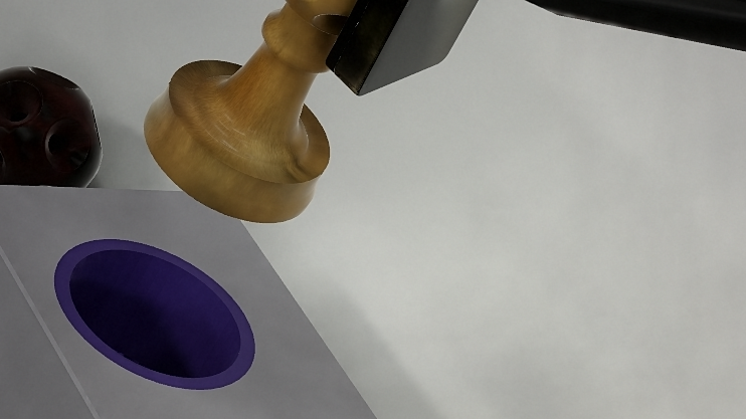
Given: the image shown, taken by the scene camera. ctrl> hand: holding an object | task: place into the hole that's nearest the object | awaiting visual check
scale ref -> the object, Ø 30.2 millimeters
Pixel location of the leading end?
[226, 160]
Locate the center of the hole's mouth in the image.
[156, 312]
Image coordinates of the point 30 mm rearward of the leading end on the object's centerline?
[308, 22]
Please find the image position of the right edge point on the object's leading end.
[306, 207]
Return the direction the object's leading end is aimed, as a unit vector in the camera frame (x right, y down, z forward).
[-0.46, 0.67, 0.58]
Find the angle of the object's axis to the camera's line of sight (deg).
55.8°
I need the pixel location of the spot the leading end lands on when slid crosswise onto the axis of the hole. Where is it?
[242, 155]
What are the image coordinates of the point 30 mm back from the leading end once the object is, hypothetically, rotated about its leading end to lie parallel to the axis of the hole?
[307, 13]
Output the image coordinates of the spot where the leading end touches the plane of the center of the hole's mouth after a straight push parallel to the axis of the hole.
[140, 318]
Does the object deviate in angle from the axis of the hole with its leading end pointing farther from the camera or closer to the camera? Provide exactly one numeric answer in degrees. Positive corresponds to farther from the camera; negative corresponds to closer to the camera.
4.8
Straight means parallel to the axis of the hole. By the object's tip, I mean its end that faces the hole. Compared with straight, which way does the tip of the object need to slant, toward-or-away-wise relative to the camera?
Toward the camera
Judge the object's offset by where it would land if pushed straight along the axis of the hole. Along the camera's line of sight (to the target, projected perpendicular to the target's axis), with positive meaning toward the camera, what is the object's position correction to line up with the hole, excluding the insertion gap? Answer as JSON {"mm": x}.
{"mm": -4.1}
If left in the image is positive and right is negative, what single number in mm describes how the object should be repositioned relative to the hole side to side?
-1.9 mm
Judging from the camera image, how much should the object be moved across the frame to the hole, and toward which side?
1.9 mm toward the right
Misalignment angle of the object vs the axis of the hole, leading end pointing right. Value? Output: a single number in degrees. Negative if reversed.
-1.5
